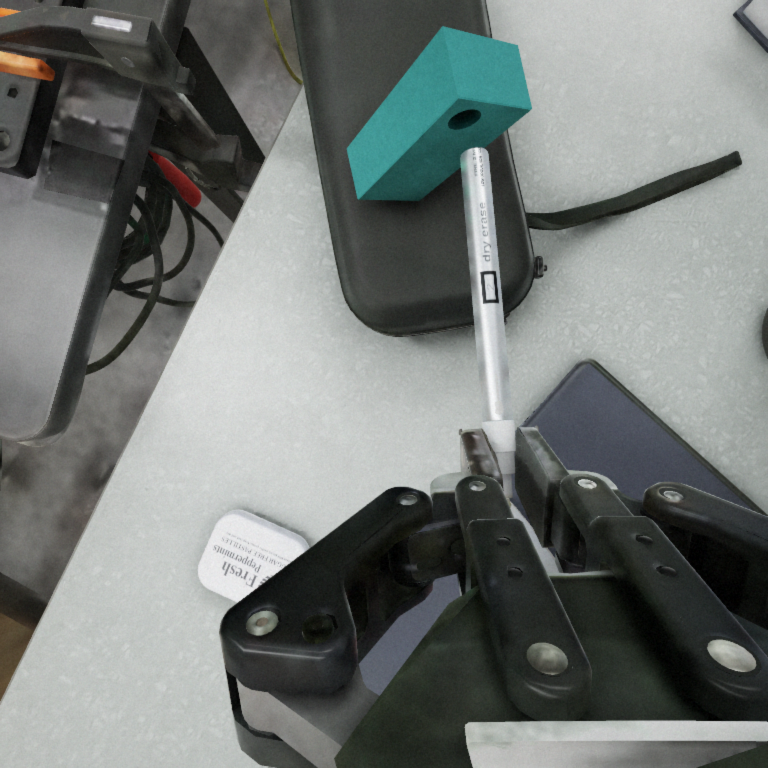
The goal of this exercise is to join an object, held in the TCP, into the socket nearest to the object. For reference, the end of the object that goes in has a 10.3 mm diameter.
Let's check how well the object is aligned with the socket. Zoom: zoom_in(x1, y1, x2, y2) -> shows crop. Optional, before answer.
zoom_in(400, 70, 580, 250)
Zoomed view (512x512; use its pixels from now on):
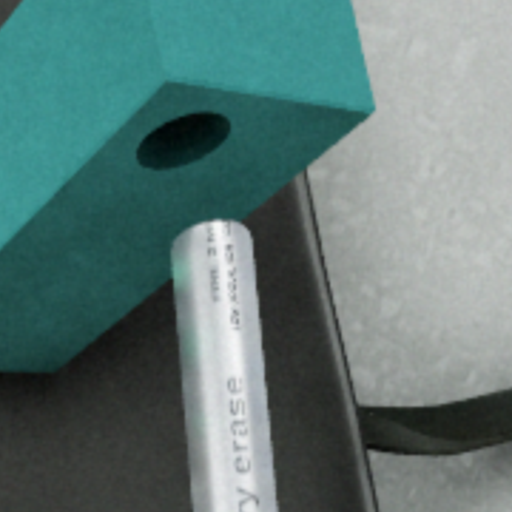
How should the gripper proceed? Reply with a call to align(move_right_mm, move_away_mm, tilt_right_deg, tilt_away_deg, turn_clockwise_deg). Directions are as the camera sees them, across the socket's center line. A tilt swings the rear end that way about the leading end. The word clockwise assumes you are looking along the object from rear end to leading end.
align(-0.7, -2.7, 7, 8, 0)
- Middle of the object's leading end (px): [210, 239]
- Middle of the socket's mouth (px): [183, 141]
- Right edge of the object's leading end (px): [250, 230]
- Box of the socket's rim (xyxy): [135, 112, 230, 169]
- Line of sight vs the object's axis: 58.8°
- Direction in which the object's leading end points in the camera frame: [-0.06, -0.99, 0.12]
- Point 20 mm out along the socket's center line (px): [216, 292]
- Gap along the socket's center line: 12.1 mm
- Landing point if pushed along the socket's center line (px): [190, 149]
